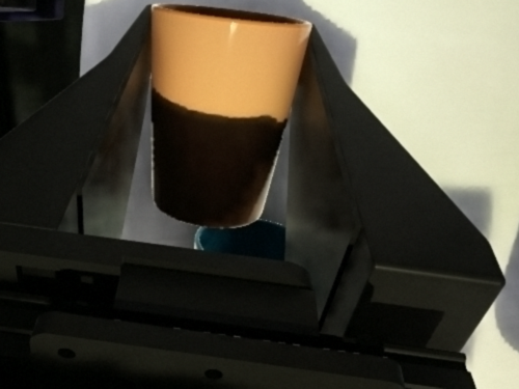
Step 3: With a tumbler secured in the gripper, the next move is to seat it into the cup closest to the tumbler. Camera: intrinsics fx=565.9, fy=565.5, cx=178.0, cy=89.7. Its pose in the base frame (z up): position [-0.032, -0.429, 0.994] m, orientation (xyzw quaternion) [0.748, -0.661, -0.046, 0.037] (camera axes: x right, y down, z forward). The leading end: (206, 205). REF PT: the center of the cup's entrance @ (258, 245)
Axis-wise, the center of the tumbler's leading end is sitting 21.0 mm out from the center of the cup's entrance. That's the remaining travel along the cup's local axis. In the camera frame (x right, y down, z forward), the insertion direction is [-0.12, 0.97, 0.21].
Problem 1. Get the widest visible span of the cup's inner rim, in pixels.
122
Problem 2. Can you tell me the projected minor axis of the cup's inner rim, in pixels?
54
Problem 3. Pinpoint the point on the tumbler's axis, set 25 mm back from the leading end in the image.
(217, 117)
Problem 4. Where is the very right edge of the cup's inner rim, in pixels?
(318, 256)
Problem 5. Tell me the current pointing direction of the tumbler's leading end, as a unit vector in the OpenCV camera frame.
[-0.11, 0.97, 0.20]
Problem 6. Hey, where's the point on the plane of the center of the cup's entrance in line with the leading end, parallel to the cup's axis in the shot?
(197, 273)
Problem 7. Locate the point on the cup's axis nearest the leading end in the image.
(268, 184)
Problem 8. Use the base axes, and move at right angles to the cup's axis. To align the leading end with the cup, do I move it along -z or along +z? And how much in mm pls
21.8 mm -z
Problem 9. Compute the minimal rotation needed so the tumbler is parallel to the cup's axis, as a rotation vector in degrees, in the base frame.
[0, -1, -1]
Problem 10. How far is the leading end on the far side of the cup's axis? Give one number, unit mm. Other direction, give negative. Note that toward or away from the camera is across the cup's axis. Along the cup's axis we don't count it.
-24.3
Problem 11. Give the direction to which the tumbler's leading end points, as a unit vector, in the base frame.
[-1.00, -0.01, -0.08]
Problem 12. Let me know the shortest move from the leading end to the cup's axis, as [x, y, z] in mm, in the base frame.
[2.1, -19.8, -21.8]
